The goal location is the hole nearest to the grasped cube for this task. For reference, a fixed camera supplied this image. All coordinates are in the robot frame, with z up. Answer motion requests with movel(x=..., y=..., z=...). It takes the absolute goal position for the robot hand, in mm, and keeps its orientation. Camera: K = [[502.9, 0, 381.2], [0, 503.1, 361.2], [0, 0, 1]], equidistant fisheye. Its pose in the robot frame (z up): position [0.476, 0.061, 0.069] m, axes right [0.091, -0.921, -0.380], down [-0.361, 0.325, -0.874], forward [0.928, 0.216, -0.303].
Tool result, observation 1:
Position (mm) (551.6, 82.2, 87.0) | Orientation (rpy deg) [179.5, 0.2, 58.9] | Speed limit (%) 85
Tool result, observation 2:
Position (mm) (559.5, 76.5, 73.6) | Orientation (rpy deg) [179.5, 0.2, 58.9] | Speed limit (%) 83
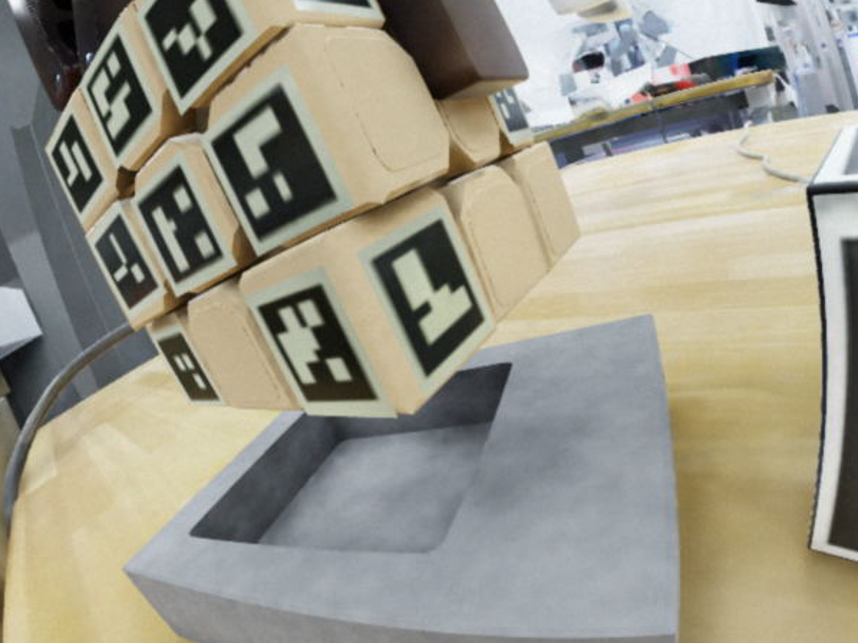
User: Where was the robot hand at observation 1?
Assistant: (551.6, 82.2, 87.0)

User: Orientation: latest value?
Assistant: [179.5, 0.2, 58.9]

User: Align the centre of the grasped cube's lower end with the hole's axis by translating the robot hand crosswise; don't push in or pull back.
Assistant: movel(x=569.3, y=94.4, z=73.6)
